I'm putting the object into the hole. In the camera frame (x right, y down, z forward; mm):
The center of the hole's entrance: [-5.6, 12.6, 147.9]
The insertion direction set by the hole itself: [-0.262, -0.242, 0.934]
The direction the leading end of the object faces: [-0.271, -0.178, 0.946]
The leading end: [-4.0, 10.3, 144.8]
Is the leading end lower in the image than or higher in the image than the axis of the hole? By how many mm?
3.1 mm higher

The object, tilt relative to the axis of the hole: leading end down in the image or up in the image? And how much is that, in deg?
4 degrees down

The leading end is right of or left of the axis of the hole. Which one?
Right

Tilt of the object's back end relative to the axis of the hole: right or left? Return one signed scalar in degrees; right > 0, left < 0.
1
